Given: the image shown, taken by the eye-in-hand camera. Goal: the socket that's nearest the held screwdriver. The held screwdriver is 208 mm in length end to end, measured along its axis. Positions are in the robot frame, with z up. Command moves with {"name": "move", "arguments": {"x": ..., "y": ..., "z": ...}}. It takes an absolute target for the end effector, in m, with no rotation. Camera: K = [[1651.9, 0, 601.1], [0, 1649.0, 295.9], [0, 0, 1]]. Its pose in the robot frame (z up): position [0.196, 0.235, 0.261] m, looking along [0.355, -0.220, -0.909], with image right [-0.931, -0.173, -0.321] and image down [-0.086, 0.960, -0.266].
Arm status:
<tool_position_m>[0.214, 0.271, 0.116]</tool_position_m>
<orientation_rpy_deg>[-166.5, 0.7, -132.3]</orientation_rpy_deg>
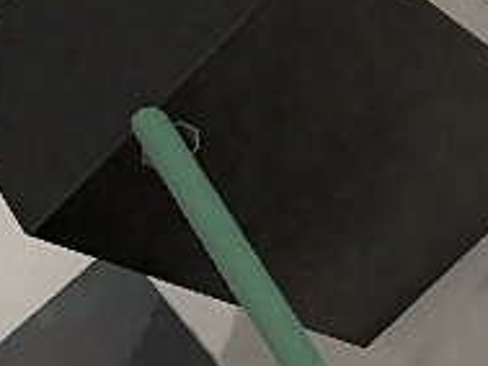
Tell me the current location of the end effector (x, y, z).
[0.214, 0.271, 0.116]

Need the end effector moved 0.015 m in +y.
{"name": "move", "arguments": {"x": 0.214, "y": 0.286, "z": 0.116}}
